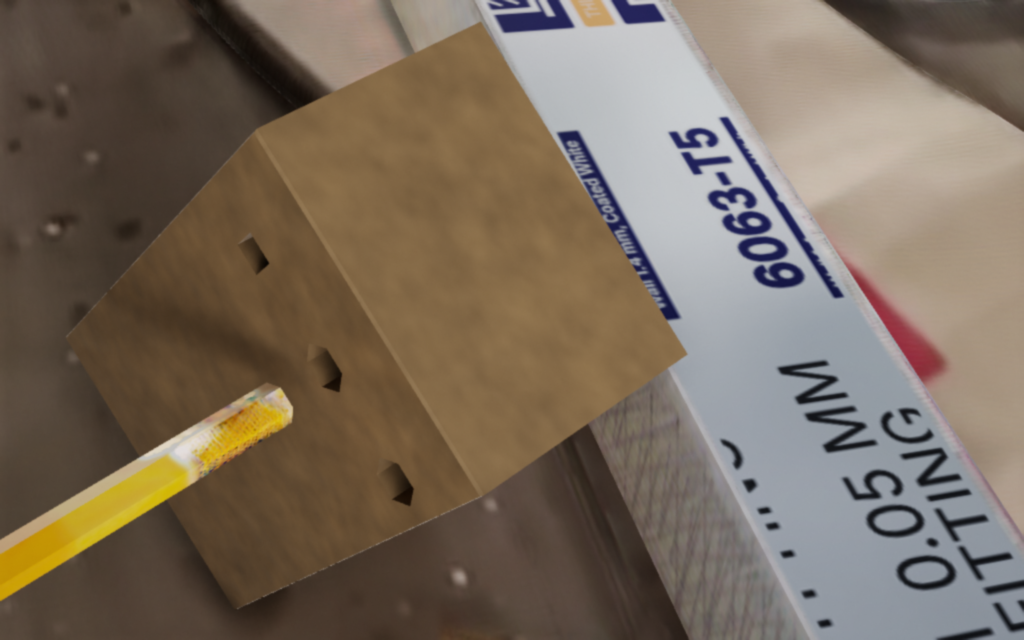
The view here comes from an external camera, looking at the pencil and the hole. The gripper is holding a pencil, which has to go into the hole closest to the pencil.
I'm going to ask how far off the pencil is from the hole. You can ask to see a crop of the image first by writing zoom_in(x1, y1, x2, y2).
zoom_in(110, 270, 390, 550)
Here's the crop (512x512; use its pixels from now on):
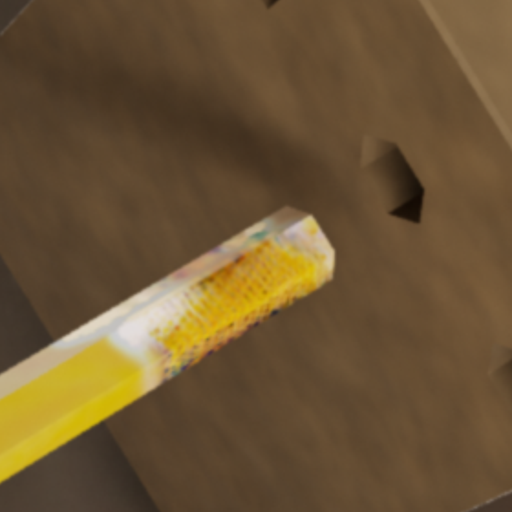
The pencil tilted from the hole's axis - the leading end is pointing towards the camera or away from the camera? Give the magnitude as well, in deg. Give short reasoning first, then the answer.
If it were straight, the pencil would be seen about 64° from end-on
It's seen about 64° from end-on
Its rear end leans 64 - 64 = 0°
So: 0°
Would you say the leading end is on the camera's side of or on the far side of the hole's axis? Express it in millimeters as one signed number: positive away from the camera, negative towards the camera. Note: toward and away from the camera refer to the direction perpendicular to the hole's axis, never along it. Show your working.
Leading end at [309, 242], hole at [391, 179]
Gap along the axis ≈ 8.7 mm
Pushed straight in, it lands at [380, 200]
Its miss has a component of 20.6 px away from the camera
Scale that way ≈ 4.92 px/mm
Offset = 20.6 / 4.92 = 4.2 mm
So: 4.2
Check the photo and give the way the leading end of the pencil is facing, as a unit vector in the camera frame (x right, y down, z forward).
[0.71, -0.44, 0.55]
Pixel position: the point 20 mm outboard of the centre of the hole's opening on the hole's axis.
[224, 278]
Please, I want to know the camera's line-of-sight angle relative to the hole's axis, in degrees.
62°
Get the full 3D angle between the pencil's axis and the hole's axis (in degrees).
1°
